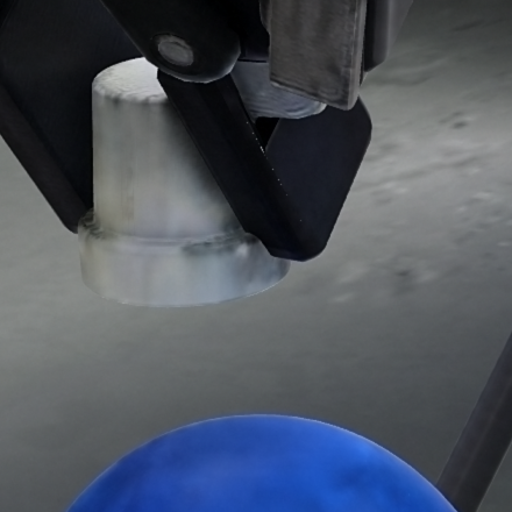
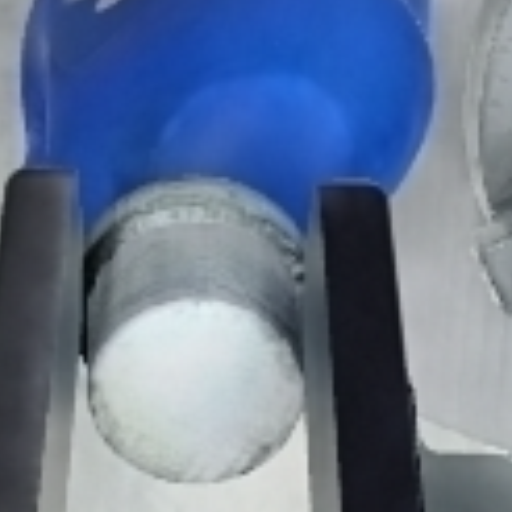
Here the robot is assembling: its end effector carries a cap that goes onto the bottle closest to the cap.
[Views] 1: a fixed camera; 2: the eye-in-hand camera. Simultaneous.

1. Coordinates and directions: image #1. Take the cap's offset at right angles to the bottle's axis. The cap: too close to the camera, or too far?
Too far
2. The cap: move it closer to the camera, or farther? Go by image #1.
Closer
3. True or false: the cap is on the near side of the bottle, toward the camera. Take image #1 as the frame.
False
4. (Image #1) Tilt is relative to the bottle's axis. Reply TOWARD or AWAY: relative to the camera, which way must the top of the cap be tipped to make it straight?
TOWARD
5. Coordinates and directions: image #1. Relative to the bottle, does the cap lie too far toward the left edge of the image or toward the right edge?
It lies too far toward the left edge.
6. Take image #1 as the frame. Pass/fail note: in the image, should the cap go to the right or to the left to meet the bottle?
To the right
